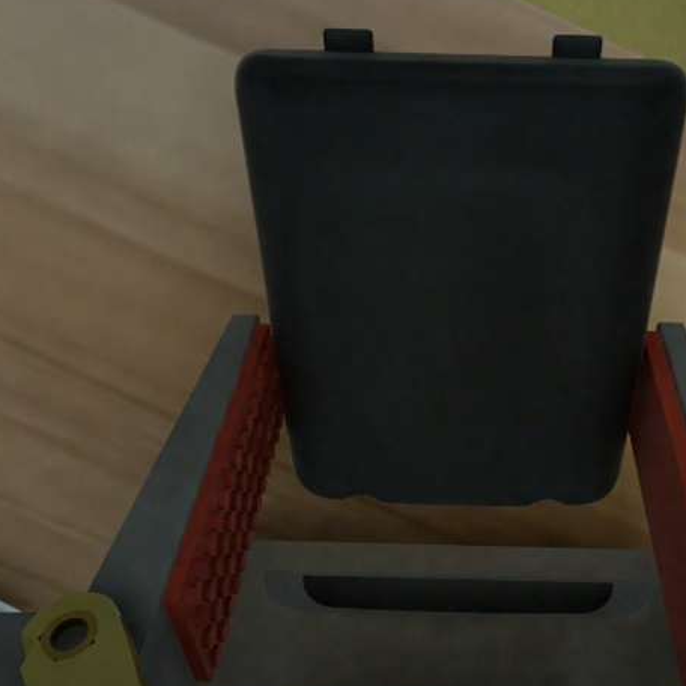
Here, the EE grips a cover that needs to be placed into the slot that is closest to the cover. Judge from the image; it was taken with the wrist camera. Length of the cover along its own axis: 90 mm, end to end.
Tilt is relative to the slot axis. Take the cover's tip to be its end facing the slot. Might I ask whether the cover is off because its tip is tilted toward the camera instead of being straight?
Yes

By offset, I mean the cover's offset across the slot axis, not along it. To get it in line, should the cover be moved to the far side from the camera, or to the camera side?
To the camera side, 7.9 mm.

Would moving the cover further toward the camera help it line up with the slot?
Yes

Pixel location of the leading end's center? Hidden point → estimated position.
[455, 499]

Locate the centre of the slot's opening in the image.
[457, 595]

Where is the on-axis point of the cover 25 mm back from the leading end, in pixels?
[457, 404]

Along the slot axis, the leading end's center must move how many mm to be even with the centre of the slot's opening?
21.7 mm

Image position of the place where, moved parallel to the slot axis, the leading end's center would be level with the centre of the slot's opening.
[454, 563]

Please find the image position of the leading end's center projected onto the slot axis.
[459, 531]

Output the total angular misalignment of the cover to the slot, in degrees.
3.6
